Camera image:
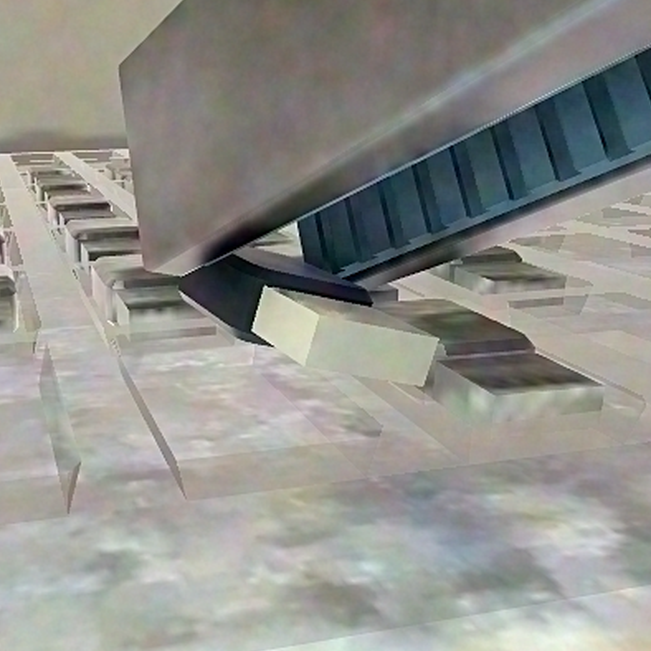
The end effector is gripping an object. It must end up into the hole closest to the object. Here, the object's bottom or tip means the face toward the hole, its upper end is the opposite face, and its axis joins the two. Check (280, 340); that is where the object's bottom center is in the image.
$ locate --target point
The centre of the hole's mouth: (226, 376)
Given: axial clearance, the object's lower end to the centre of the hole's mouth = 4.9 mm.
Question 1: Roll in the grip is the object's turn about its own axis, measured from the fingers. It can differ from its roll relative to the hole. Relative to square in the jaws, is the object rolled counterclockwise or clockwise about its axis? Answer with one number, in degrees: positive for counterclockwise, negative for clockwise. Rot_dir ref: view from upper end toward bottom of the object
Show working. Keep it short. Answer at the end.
Across its bottom, its midline runs from (216, 329) to (340, 351)
Square in the fingers, that would run from (229, 336) to (326, 343)
So it's rolled about 18° clockwise
Answer: -18
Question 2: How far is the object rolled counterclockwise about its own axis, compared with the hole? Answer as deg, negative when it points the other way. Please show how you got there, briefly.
Across its bottom, its midline runs from (216, 329) to (340, 351)
Matched to the hole, that would run from (214, 327) to (344, 353)
So it's rolled about 6° counterclockwise
Answer: 6
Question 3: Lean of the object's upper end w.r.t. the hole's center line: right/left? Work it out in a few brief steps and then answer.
Bottom at (280, 340)
10 mm back along its center line: (308, 244)
If it were straight, that would be at (283, 242)
The difference has a component of 26.3 px right
At about 10.41 px/mm, that's 26.3 / 10.41 = 2.5 mm
Its upper end leans asin(2.5 / 10) = 14° that way, so its bottom points left
Answer: Right
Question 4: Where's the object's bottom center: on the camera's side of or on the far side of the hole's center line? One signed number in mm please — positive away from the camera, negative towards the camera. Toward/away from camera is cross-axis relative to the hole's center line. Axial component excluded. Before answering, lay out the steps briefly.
Bottom at (280, 340), hole at (226, 376)
Gap along the axis ≈ 4.9 mm
Pushed straight in, it lands at (279, 386)
Its miss has a component of 8.3 px towards the camera
Scale that way ≈ 3.52 px/mm
Offset = 8.3 / 3.52 = 2.4 mm
Answer: -2.4
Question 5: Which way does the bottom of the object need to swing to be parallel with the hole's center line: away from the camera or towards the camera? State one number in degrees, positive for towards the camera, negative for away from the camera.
-7
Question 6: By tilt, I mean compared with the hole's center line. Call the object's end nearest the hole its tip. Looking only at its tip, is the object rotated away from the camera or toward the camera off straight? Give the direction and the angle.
Toward the camera, 7°
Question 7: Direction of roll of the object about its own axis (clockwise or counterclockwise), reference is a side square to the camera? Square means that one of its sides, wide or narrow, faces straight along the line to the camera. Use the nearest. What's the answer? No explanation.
Counterclockwise
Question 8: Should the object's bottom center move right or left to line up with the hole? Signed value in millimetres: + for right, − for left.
-5.5
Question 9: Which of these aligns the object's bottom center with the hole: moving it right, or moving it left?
Left
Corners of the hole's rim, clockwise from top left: (108, 335), (258, 322), (393, 434), (176, 460)
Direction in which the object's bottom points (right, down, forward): [-0.25, 0.95, 0.17]
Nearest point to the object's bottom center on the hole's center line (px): (226, 332)
